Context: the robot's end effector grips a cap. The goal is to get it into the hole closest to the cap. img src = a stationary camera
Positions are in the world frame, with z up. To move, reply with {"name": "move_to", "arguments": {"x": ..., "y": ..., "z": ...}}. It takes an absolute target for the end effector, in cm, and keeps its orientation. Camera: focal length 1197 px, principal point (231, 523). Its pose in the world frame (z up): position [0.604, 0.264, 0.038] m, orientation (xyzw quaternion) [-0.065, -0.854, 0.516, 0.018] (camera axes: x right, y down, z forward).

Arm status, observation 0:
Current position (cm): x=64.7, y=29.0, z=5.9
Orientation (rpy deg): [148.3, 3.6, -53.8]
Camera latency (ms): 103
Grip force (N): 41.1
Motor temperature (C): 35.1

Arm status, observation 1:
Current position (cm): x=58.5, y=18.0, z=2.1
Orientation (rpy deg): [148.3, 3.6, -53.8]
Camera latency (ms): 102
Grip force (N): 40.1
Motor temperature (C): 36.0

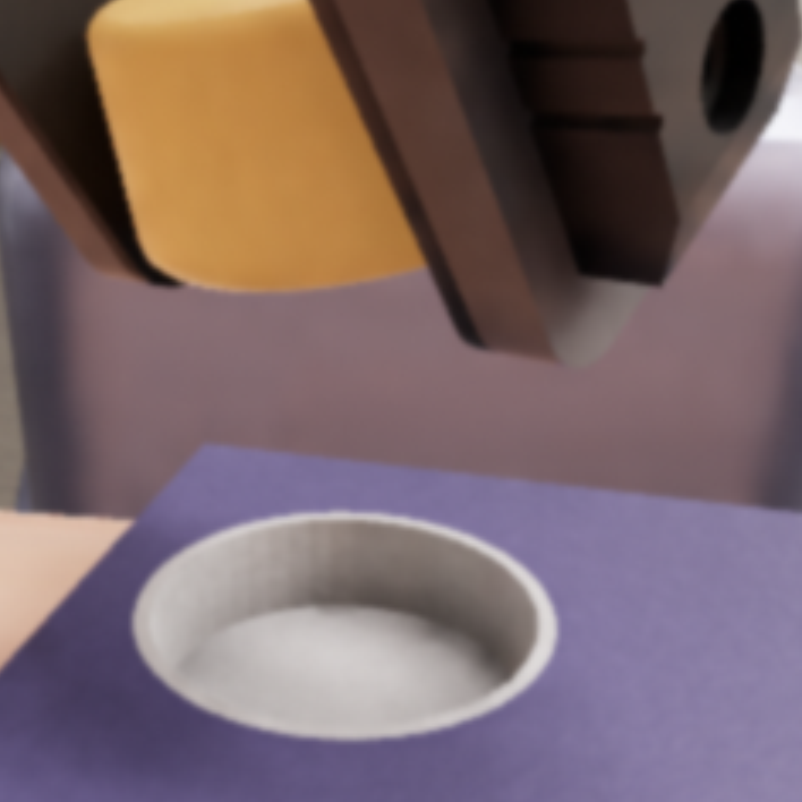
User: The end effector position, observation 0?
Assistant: x=64.7, y=29.0, z=5.9

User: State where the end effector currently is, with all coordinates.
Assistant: x=58.5, y=18.0, z=2.1
